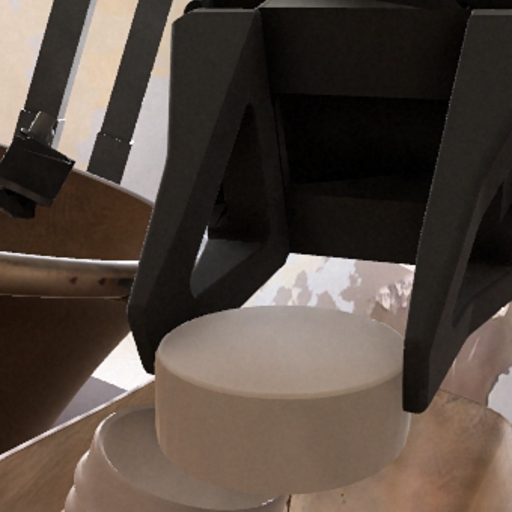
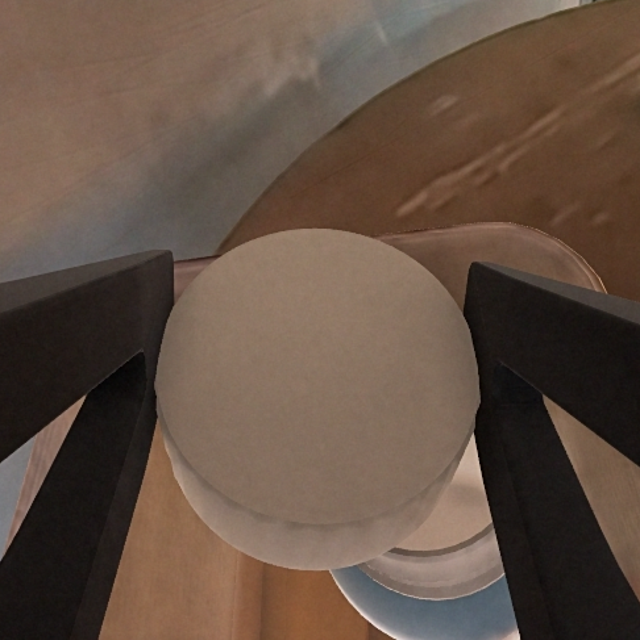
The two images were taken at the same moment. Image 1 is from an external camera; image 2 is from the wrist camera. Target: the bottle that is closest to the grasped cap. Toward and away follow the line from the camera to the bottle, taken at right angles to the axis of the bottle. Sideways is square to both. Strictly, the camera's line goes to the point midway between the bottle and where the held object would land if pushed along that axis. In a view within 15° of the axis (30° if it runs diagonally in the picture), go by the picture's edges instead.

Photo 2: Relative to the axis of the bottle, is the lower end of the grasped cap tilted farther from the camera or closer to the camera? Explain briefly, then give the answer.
Lower end at (315, 400)
10 mm back along its center line: (318, 362)
If it were straight, that would be at (298, 374)
The difference has a component of 2.0 px farther from the camera
At about 7.35 px/mm, that's 2.0 / 7.35 = 0.3 mm
Its upper end leans asin(0.3 / 10) = 2° that way, so its lower end points closer to the camera
Final answer: Closer
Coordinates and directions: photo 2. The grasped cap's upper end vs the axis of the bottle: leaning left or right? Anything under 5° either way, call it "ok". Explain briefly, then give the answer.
Lower end at (315, 400)
10 mm back along its center line: (318, 362)
If it were straight, that would be at (298, 374)
The difference has a component of 23.0 px right
At about 7.87 px/mm, that's 23.0 / 7.87 = 2.9 mm
Its upper end leans asin(2.9 / 10) = 17° that way, so its lower end points left
Final answer: Right
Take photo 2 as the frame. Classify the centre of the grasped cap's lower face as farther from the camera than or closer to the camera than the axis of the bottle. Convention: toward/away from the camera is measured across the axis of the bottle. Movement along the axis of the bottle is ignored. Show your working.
Photo 2: lower end at (315, 400), bottle at (414, 425)
Photo 1: lower end at (285, 420), bottle at (199, 449)
Let g be the gap along the axis, d the offset away from photo 2's camera, and s the offset to the right in photo 2
s ≈ -11.4 mm
In photo 2 it looks 6.8 mm out along the axis: 0.3 g + 0.94 d + 0.17 s = 6.8
In photo 1 it looks 7.9 mm out along the axis: 0.88 g - 0.47 d - 0.06 s = 7.9
Solving: g = 11.2 mm, d = 5.7 mm
Final answer: Farther
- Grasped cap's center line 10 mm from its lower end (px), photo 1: (286, 364)
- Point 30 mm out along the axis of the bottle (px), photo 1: (252, 287)
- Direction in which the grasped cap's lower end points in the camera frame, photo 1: [-0.05, 0.98, 0.20]
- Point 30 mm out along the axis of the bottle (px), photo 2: (388, 341)
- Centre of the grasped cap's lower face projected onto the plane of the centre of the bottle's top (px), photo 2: (330, 426)
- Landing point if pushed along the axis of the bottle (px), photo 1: (264, 481)
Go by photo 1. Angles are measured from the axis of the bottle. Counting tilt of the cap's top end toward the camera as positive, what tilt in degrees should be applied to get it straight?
-5°
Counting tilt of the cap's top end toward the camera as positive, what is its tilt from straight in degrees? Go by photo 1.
5°
